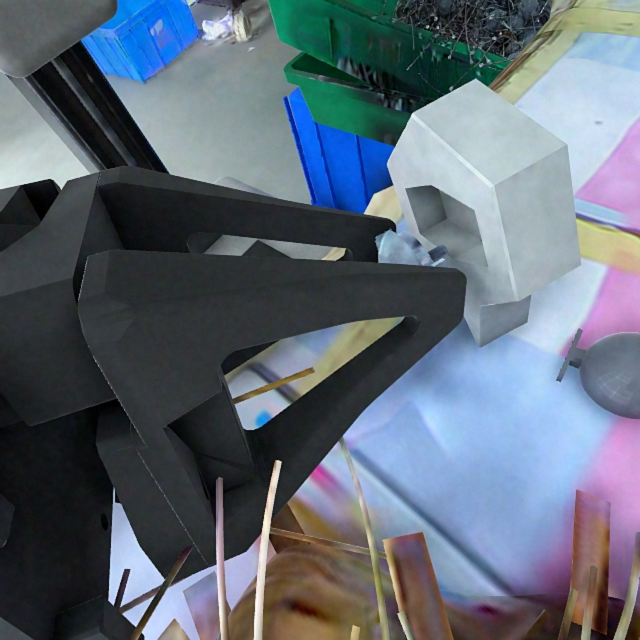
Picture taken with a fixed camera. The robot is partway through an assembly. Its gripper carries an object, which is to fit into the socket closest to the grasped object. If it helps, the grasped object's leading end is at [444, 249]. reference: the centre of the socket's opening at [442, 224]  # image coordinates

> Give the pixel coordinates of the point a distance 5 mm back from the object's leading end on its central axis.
[429, 258]

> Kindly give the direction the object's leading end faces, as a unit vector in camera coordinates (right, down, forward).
[0.85, -0.52, 0.01]

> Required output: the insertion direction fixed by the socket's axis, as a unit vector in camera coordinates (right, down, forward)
[0.87, -0.49, 0.05]

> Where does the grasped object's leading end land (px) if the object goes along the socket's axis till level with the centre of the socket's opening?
[450, 245]

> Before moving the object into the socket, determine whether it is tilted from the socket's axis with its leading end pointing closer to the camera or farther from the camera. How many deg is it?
closer, 2 deg

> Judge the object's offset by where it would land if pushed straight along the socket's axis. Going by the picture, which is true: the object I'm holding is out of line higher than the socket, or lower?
lower

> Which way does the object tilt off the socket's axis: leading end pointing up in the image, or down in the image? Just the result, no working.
up

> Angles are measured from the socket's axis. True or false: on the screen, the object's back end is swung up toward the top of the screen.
False

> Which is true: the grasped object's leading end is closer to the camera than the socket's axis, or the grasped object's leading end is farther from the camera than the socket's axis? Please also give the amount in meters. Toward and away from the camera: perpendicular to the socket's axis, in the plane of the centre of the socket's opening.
farther, 0.002 m

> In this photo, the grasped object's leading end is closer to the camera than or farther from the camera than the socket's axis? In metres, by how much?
farther, 0.002 m
